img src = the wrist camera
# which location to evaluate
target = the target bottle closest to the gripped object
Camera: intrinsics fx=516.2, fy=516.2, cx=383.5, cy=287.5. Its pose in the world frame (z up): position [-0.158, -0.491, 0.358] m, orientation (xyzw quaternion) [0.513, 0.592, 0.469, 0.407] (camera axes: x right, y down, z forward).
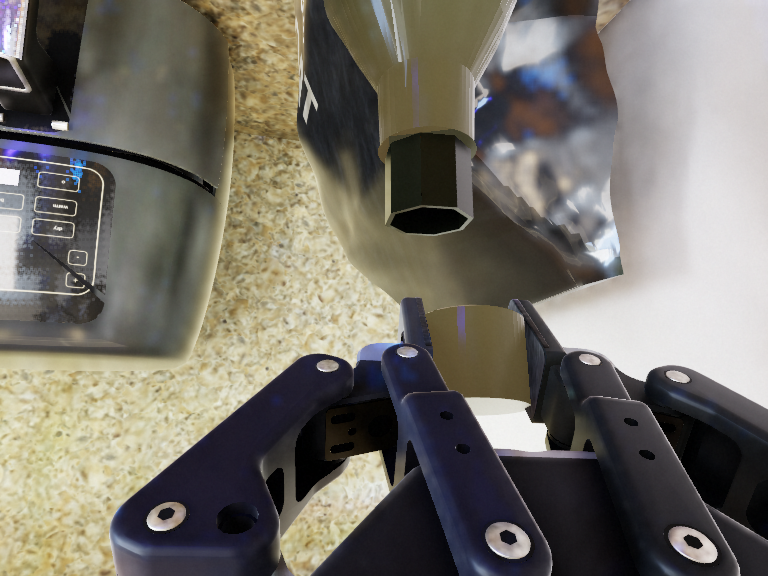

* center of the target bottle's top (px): [428, 221]
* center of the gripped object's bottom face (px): [469, 322]
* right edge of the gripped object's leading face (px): [524, 321]
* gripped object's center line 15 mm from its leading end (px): [471, 371]
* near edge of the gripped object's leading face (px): [471, 303]
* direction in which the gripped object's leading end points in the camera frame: [0.02, -0.93, 0.37]
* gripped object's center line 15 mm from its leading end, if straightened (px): [471, 372]
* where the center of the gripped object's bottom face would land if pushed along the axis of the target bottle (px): [466, 230]
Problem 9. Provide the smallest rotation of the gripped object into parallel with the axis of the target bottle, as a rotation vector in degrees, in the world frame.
[-2, 8, 0]
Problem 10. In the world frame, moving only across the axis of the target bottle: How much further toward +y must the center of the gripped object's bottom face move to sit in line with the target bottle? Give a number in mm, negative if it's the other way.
-13
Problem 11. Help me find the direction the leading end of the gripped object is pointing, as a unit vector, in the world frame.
[0.15, 0.04, -0.99]
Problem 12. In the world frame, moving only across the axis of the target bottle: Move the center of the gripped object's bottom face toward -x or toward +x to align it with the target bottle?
-x
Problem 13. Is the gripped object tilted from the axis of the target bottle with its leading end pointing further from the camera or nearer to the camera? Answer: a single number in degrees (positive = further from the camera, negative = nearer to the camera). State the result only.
+9
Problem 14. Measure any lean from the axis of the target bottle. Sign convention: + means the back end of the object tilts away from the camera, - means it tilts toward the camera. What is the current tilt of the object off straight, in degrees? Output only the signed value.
-9
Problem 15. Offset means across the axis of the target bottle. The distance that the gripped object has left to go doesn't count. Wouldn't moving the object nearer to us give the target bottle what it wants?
Yes
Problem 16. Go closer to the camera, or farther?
Closer.
